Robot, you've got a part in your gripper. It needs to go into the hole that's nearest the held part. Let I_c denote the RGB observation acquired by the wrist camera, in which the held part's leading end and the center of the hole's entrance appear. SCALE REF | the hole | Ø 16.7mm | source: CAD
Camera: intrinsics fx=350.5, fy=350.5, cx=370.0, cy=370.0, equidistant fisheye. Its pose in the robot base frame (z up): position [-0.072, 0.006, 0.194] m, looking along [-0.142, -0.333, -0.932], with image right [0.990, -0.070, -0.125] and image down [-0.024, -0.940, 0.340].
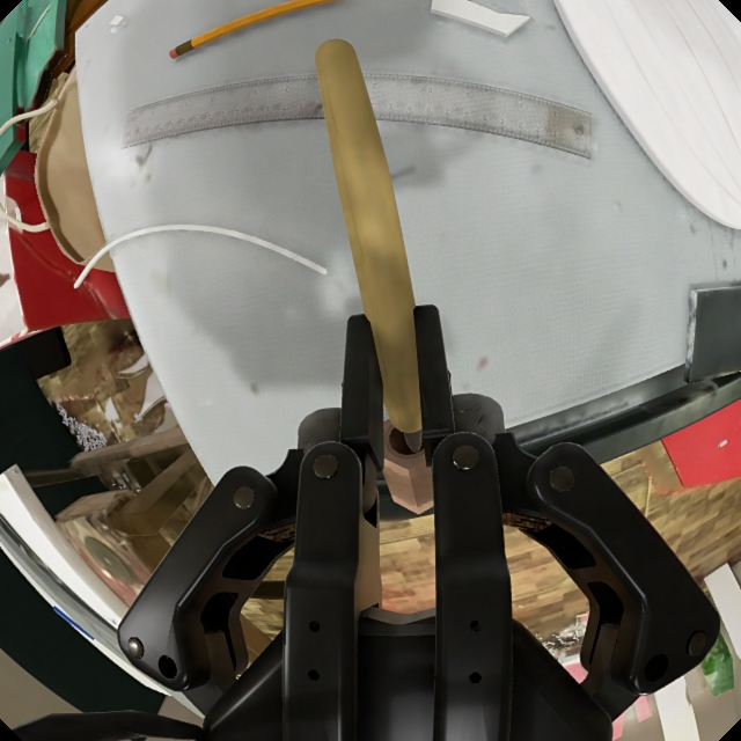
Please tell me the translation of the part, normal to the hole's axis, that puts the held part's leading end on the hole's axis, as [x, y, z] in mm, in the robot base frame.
[-3.1, 3.3, -7.0]

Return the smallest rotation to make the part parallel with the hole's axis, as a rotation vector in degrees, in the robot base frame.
[5, 0, 0]

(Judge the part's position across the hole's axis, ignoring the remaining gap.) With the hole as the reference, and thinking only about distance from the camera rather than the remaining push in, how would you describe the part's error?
Closer to the camera than the target

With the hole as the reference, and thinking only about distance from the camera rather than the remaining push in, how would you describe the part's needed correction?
Further from the camera

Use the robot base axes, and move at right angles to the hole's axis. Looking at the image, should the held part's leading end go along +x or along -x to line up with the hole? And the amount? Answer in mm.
-x, 3.1 mm

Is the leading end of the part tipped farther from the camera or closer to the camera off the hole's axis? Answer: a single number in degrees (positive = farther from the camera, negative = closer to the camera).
-4.5

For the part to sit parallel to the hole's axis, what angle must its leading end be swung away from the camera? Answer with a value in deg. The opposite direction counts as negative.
4.5

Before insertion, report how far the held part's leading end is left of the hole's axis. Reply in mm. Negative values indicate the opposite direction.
-1.7

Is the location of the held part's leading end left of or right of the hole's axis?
Right

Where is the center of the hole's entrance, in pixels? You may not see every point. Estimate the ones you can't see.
(409, 437)

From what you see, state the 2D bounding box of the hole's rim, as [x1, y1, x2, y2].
[389, 420, 429, 455]

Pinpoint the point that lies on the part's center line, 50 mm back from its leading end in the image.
(397, 349)

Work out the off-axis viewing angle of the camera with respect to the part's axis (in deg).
35.0°

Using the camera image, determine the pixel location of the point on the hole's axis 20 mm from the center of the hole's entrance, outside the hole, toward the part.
(403, 408)

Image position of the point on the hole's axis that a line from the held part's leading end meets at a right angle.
(408, 432)

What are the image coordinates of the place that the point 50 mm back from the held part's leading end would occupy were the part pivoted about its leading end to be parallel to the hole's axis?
(398, 359)

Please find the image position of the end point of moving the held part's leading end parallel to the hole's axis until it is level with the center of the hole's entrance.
(416, 453)
